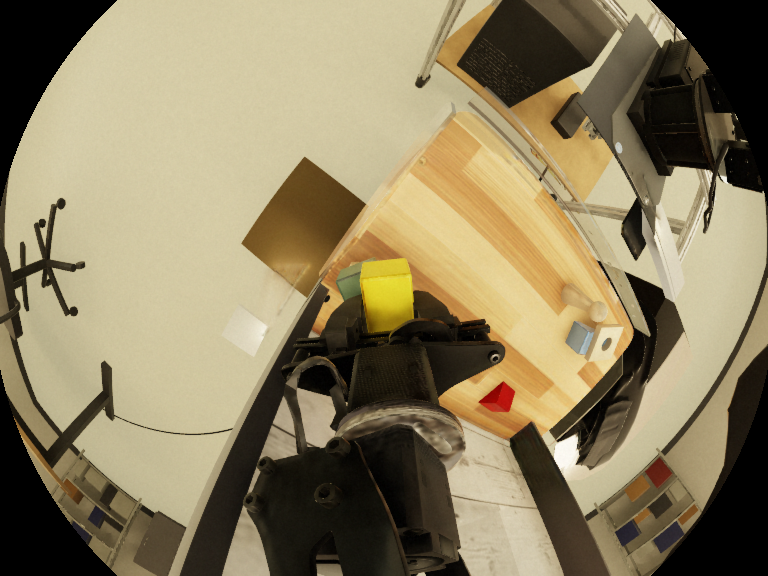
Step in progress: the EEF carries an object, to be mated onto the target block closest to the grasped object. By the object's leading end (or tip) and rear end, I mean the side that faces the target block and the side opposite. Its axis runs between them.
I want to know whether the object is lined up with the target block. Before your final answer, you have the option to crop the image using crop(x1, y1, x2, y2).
crop(280, 220, 470, 410)
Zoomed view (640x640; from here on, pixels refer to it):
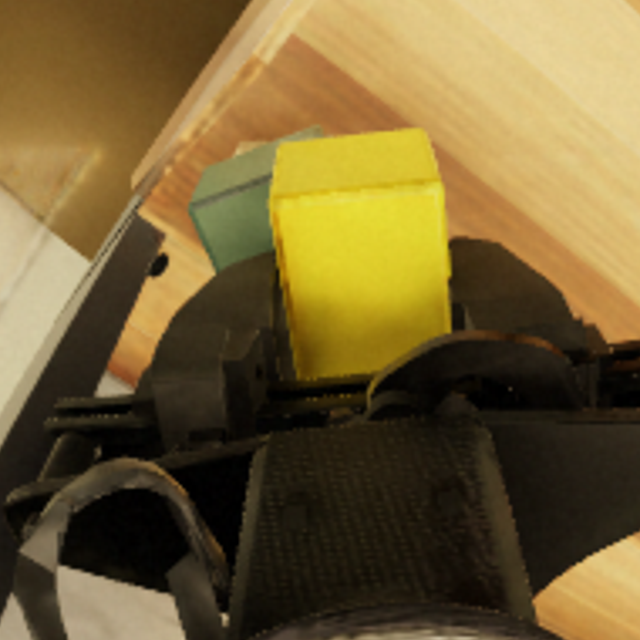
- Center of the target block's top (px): (278,248)
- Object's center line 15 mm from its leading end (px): (371,314)
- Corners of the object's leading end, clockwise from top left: (276,141), (426,124), (449,396), (318,410)
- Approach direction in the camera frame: [-0.03, -0.33, 0.94]
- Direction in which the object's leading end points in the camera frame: [-0.01, -0.40, 0.92]
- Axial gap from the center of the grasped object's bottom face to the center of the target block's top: 0.003 m
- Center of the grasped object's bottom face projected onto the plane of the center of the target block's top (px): (368,272)

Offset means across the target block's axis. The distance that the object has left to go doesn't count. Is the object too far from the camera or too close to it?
Too far from the camera, by 5 mm.

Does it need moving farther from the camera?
No.

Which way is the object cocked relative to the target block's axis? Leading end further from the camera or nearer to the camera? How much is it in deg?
Nearer, 4 degrees

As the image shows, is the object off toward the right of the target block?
Yes

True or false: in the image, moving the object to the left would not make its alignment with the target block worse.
True

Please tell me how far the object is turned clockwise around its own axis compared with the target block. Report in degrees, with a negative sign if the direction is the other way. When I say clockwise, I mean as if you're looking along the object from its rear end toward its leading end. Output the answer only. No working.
13

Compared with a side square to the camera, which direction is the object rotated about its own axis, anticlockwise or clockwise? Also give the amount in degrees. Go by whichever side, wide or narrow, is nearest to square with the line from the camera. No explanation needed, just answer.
Anticlockwise, 3 degrees
